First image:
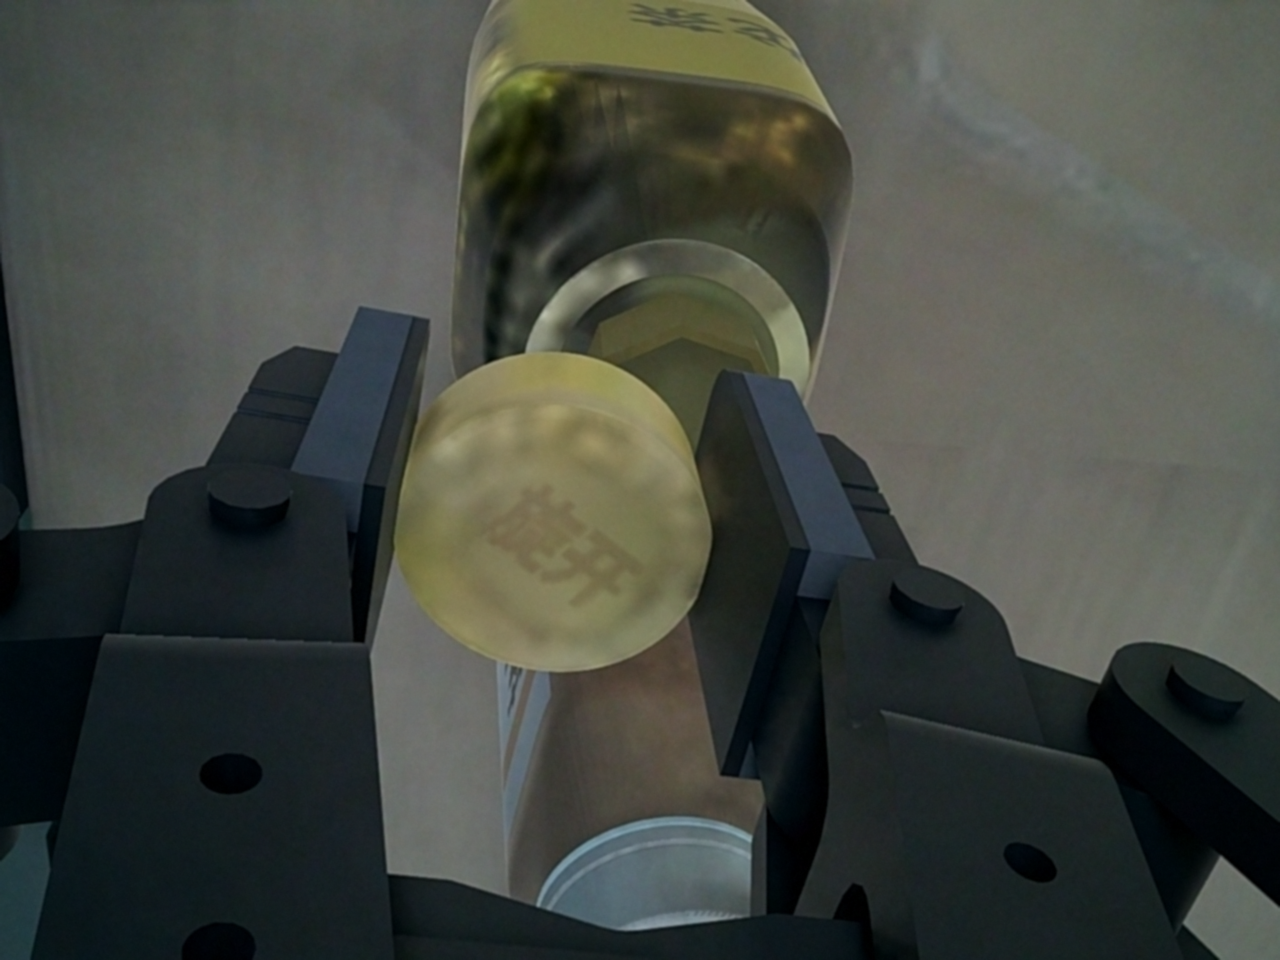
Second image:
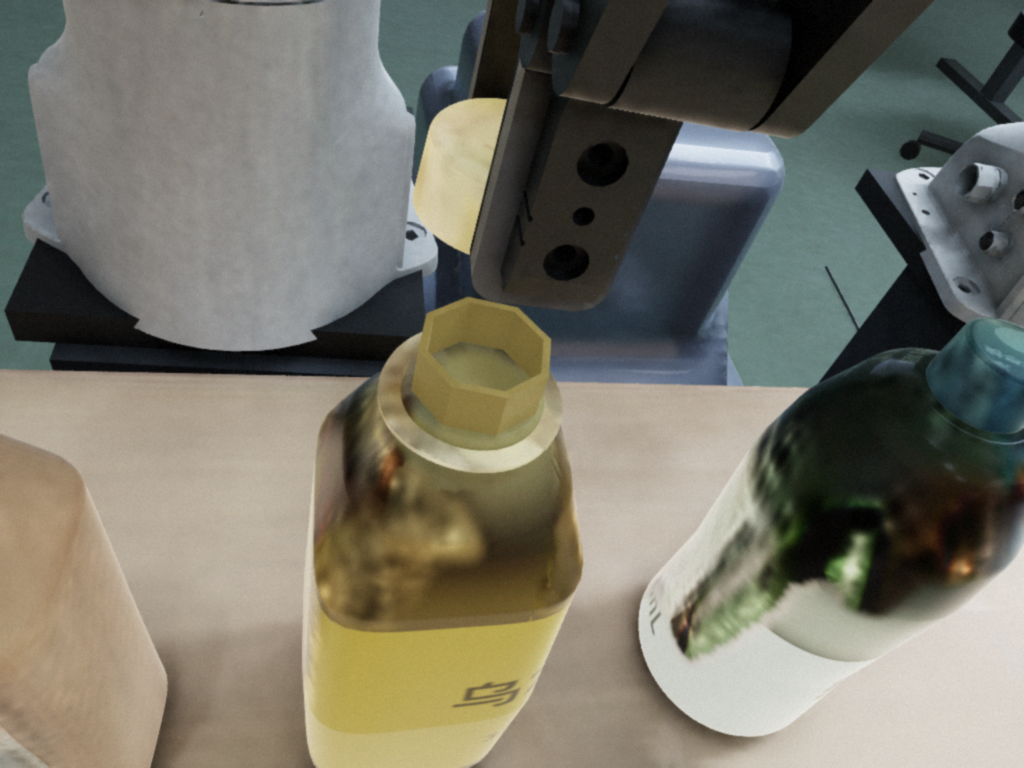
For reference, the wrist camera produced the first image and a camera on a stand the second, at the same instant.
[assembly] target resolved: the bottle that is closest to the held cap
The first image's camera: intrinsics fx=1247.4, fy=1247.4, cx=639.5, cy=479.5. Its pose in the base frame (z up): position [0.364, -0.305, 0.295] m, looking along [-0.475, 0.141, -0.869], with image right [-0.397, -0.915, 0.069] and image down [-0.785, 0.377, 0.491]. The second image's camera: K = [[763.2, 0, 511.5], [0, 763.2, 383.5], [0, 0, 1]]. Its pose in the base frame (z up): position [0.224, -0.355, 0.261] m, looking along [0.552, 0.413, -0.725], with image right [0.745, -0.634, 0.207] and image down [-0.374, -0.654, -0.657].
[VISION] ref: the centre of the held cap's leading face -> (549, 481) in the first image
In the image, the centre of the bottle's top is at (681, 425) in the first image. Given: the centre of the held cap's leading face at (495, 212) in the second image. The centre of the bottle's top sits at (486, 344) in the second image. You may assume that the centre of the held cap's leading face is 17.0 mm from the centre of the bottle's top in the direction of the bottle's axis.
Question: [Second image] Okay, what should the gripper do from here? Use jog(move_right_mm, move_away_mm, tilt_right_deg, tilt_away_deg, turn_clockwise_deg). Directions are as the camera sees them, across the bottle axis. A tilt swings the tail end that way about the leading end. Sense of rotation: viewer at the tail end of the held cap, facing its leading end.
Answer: jog(3.9, -15.1, -1, -2, 0)
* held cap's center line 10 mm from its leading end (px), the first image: (548, 529)
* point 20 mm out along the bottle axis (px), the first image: (700, 514)
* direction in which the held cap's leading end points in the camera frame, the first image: [-0.05, -0.46, 0.88]
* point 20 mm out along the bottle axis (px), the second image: (509, 256)
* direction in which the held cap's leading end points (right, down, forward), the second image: [-0.23, 0.67, 0.70]
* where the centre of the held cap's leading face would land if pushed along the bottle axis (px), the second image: (478, 285)
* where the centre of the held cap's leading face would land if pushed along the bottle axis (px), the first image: (548, 408)
